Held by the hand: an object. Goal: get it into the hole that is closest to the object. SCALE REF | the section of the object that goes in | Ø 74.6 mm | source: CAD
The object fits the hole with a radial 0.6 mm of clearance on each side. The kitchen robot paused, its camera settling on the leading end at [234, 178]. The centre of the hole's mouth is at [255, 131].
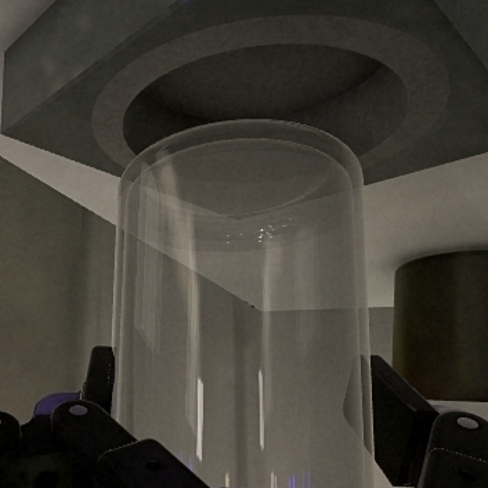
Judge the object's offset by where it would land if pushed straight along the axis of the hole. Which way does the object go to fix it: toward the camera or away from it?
Toward the camera, 18.3 mm.
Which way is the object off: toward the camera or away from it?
Away from the camera, 18.3 mm.
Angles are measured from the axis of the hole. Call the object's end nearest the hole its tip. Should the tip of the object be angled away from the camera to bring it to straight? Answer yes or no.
no
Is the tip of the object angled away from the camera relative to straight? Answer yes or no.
yes
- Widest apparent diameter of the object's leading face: 225 px
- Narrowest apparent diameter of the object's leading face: 105 px
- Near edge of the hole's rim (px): [261, 45]
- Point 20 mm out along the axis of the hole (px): [254, 200]
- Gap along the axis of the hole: 5.9 mm
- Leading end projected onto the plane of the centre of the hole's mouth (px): [234, 160]
